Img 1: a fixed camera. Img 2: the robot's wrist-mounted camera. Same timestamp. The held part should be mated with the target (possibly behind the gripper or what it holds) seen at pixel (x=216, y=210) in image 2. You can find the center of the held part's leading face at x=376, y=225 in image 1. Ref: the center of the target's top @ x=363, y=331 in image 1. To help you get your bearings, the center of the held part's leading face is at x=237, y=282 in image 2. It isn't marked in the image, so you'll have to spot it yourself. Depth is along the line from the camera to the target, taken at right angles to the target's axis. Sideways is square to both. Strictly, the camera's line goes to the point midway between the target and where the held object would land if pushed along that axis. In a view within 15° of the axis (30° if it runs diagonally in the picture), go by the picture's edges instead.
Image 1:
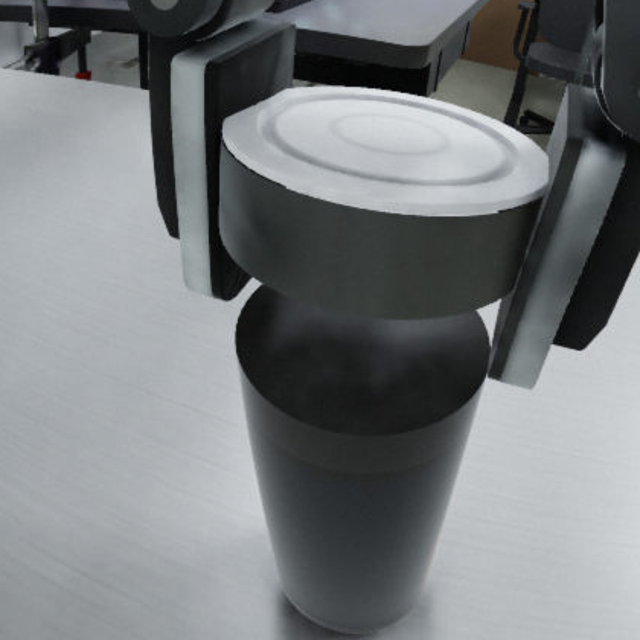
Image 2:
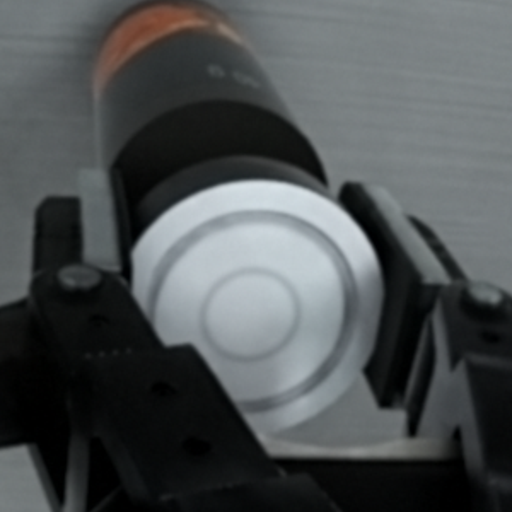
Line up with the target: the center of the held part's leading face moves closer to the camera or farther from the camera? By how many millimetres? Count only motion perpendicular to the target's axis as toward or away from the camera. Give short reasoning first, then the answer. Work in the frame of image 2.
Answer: Image 2: leading end at x=237, y=282, target at x=216, y=210
Image 1: leading end at x=376, y=225, target at x=363, y=331
Let g be the gap along the axis, d the offset away from image 2's camera, and s the offset to the right in image 2
s ≈ 0.0 mm
In image 2 it looks 11.5 mm out along the axis: 0.43 g + 0.9 d = 11.5
In image 1 it looks 13.8 mm out along the axis: 0.73 g - 0.68 d + 0.09 s = 13.8
Solving: g = 21.3 mm, d = 2.6 mm
Answer: closer, 2.6 mm

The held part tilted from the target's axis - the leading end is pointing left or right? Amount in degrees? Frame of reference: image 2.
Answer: left, 3°

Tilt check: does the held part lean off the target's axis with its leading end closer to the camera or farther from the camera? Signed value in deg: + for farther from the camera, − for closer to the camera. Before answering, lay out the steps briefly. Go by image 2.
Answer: If it were straight, the held part would be seen about 30° from end-on
It's seen about 25° from end-on
Its tail end leans 30 - 25 = 5° closer to the camera, so its leading end points farther from the camera
Answer: 5
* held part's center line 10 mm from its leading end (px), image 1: x=387, y=153
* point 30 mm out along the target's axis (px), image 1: x=381, y=156
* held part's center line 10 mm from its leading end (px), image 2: x=247, y=308
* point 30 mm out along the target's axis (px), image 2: x=241, y=295
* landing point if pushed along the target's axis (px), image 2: x=220, y=223
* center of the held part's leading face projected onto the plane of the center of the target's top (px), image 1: x=365, y=342

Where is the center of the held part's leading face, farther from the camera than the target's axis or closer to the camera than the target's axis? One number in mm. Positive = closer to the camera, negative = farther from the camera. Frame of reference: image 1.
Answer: 2.6
